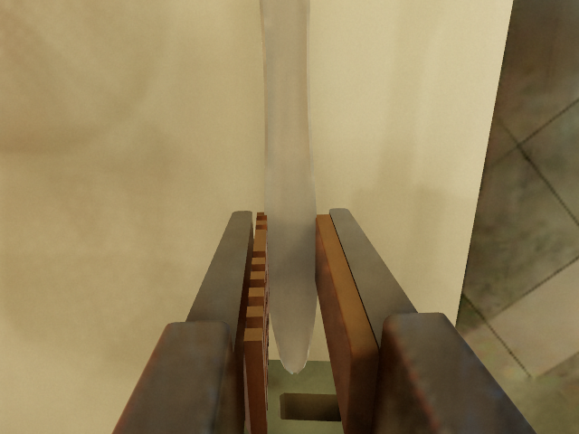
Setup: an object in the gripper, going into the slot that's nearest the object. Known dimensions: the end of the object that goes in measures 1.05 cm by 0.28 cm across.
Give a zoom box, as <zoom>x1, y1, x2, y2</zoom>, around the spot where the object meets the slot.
<zoom>220, 204, 450, 434</zoom>
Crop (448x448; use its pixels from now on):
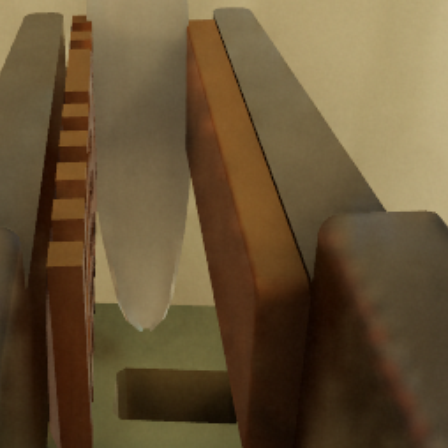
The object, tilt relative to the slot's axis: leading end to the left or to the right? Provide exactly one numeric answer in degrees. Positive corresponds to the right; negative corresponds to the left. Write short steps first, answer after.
Leading end at (145, 323)
30 mm back along its center line: (138, 90)
If it were straight, that would be at (139, 101)
The difference has a component of 0.8 px to the left
At about 9.58 px/mm, that's 0.8 / 9.58 = 0.1 mm
Its rear end leans asin(0.1 / 30) = 0° that way
=> 0
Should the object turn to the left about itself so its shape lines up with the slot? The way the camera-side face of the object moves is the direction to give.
yes
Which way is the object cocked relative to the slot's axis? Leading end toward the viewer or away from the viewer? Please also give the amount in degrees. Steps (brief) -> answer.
If it were straight, the object would be seen about 44° from end-on
It's seen about 49° from end-on
Its rear end leans 49 - 44 = 5° away from the viewer, so its leading end points toward the viewer
=> toward, 5 degrees
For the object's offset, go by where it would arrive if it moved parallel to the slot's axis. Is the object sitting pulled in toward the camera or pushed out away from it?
Pushed out away from the camera, 4.9 mm.
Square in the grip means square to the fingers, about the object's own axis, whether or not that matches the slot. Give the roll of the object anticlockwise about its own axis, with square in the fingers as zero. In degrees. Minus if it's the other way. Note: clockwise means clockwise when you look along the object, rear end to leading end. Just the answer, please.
2
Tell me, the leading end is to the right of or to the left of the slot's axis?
left
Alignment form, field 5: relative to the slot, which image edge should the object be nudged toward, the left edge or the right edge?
Right edge
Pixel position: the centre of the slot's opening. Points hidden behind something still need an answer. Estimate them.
(177, 394)
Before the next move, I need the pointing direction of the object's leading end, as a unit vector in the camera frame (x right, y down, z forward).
[0.03, 0.95, 0.30]
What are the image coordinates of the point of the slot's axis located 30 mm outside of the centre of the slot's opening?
(176, 176)
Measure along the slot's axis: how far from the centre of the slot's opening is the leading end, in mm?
5.8 mm
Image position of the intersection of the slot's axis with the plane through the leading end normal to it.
(177, 357)
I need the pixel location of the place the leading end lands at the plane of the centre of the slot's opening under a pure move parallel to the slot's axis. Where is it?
(146, 359)
